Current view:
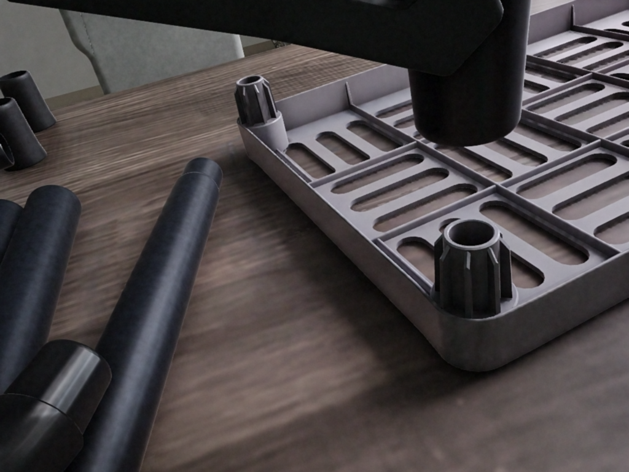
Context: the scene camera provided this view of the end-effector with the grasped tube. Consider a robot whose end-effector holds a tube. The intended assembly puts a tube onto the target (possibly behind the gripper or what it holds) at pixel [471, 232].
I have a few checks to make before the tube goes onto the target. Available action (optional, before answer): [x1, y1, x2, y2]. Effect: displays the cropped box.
[299, 10, 629, 340]
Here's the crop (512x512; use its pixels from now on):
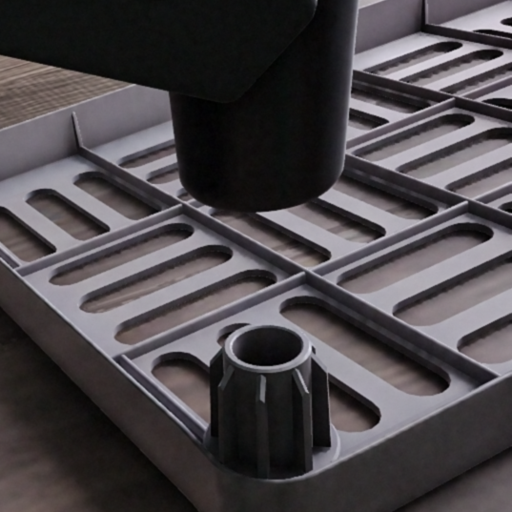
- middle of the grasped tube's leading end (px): [259, 176]
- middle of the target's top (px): [266, 345]
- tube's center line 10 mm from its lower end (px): [258, 110]
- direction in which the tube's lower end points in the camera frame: [0.18, 0.78, 0.60]
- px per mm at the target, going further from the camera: 3.5
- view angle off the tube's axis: 62.4°
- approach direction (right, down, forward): [0.17, 0.81, 0.56]
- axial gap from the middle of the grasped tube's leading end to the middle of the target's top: 32 mm
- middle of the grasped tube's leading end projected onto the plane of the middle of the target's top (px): [263, 354]

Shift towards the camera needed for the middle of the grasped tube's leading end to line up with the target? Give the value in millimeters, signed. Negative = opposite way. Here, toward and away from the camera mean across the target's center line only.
-3

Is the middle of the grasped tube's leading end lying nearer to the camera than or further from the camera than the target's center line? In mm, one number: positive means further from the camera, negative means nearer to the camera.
-3

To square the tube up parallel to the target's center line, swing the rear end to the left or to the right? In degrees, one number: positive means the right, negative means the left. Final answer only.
-0.1

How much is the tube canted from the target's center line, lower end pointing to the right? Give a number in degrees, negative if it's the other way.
-0.1

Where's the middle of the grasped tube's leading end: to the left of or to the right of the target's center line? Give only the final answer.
left

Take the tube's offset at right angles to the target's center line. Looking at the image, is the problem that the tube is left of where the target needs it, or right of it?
It's left of it.

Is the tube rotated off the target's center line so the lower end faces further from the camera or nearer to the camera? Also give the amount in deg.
3.1° further

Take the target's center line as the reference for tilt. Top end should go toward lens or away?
away
